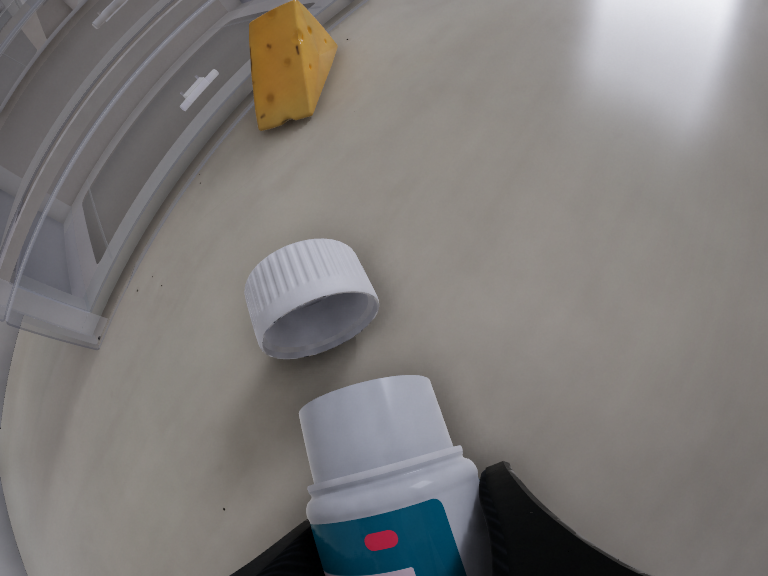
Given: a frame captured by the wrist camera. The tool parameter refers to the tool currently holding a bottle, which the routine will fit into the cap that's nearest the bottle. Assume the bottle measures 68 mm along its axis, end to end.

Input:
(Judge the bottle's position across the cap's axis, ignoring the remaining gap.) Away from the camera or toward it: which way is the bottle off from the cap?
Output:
toward
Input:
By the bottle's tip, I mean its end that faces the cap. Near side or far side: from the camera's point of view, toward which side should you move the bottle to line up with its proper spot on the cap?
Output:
Far side
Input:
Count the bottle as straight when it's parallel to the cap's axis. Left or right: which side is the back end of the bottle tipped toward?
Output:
Left
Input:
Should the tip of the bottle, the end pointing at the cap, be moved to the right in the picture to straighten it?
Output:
No
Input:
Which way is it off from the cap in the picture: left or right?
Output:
Right
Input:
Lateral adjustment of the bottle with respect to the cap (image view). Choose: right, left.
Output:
Left
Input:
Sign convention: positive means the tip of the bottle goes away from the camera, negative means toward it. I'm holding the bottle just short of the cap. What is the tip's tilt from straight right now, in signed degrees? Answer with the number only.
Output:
5
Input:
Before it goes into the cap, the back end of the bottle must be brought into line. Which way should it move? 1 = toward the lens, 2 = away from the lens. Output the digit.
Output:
2
